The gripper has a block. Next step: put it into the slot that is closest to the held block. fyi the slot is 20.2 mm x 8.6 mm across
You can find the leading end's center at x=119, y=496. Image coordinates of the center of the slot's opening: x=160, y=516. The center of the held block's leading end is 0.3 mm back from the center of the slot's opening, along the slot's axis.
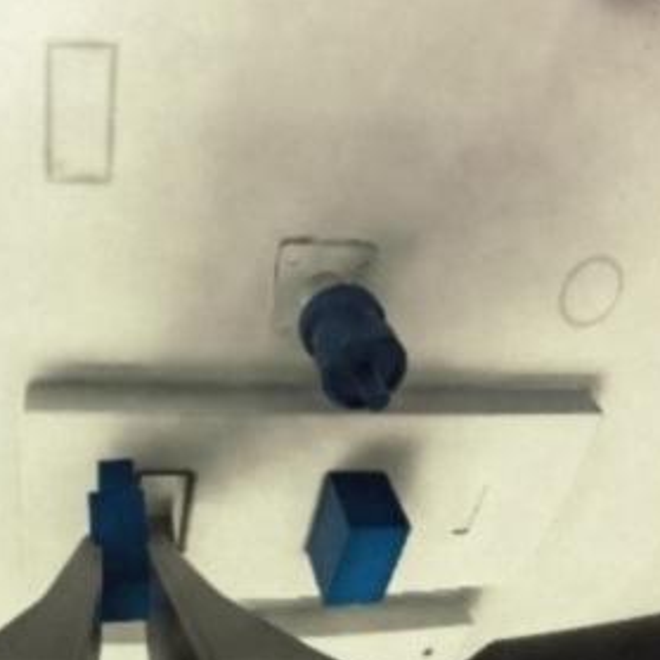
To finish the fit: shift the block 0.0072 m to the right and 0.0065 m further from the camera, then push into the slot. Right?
No. Twist the block 7.9 degrees clockwise, as seen from its tail end. Then make that move, and slide it straight in.

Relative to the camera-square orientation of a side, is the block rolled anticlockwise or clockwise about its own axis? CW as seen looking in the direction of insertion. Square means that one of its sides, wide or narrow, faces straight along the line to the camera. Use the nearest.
Anticlockwise

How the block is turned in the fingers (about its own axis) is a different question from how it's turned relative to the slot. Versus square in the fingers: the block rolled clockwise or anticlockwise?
Anticlockwise

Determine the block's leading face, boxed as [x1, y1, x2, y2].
[97, 457, 140, 531]

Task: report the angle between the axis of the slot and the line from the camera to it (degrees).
44.5

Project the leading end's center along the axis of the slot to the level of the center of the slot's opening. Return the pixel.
x=119, y=494
